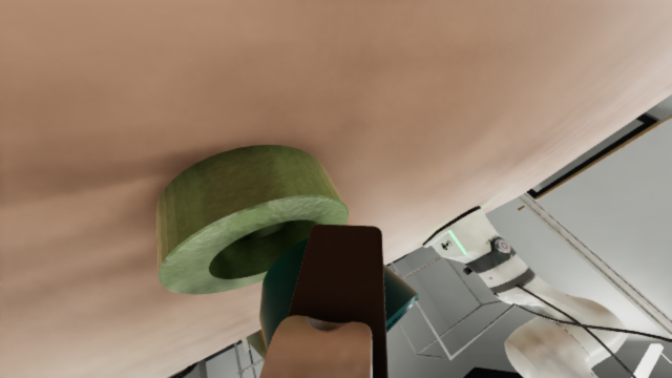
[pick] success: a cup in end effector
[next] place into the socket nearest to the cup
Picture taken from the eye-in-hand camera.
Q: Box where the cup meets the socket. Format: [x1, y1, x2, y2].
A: [190, 108, 460, 378]
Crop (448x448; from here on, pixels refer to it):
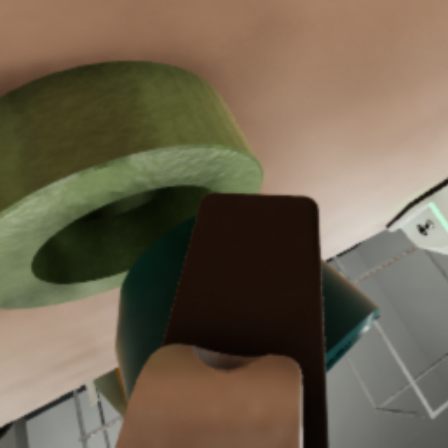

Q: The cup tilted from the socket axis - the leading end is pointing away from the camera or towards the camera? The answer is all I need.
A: Away

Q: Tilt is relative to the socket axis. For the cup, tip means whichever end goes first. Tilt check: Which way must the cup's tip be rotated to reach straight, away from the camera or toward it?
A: The tip must be rotated 10.2° toward the camera.

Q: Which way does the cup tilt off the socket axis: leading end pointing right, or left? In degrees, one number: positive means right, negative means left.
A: -9.6

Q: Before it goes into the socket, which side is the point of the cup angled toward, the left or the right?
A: It's angled toward the left.

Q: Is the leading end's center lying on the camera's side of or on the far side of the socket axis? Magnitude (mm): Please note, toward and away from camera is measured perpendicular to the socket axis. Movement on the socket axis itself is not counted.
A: Camera's side, 5.7 mm

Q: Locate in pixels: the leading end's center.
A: (190, 259)

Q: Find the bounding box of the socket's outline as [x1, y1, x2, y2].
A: [31, 185, 219, 283]

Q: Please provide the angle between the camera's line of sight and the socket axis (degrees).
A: 68.8°

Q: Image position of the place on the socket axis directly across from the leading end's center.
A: (151, 283)

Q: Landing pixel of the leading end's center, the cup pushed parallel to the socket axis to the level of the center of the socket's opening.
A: (172, 215)
